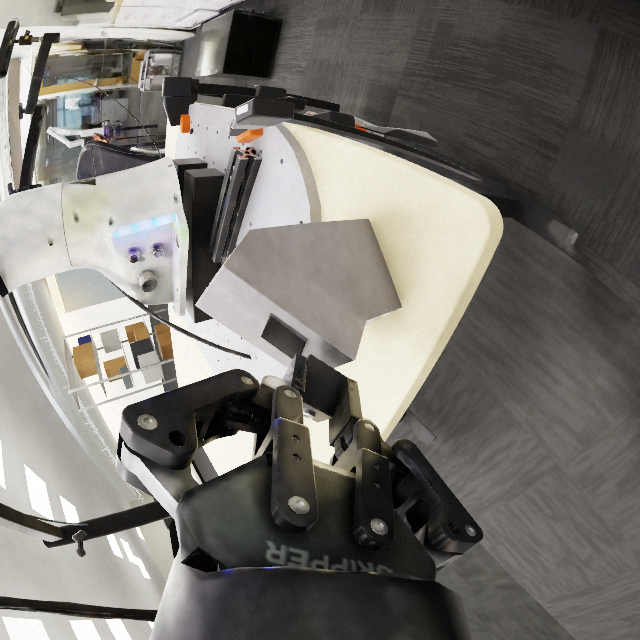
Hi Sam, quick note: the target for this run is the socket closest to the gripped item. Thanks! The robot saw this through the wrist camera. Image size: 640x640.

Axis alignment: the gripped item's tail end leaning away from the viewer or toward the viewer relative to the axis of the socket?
away

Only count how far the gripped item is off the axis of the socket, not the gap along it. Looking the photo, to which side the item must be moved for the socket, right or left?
Left

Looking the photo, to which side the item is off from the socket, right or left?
Right

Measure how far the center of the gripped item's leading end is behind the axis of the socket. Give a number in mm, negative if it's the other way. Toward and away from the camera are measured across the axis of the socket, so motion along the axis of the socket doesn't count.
0.1
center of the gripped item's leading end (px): (321, 371)
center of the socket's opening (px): (285, 340)
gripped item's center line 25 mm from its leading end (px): (306, 411)
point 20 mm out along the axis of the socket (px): (272, 368)
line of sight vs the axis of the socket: 60 degrees
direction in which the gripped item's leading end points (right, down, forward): [0.32, -0.80, 0.50]
